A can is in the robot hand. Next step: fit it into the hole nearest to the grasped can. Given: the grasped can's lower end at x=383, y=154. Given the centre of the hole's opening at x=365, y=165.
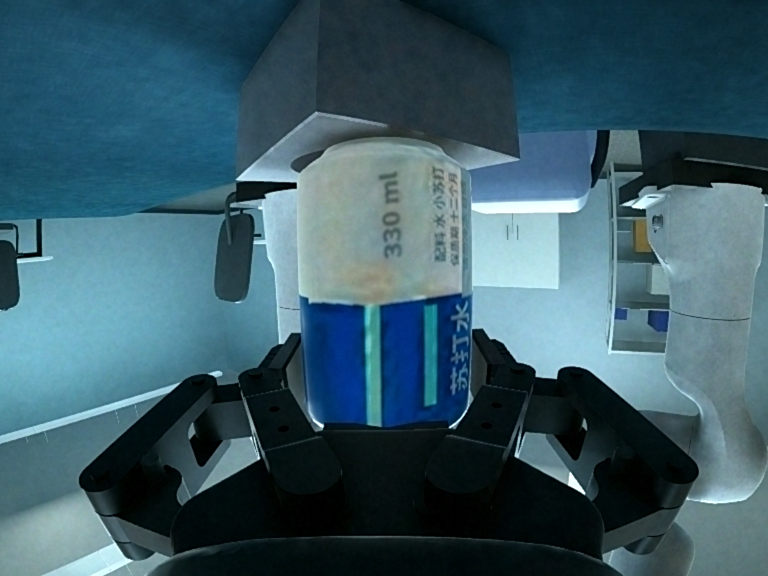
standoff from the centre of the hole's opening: 1 mm
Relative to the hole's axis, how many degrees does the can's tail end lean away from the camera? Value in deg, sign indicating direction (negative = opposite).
-0.5
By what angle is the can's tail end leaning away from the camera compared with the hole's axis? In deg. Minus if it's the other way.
-0.5
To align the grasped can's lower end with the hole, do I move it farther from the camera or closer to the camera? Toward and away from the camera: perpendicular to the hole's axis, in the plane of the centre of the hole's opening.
farther
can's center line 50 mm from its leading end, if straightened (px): x=386, y=283
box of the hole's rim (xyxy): [290, 145, 441, 179]
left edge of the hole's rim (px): x=292, y=169
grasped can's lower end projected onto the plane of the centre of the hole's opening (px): x=383, y=152
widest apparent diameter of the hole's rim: 151 px
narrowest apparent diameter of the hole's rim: 34 px
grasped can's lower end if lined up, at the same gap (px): x=365, y=167
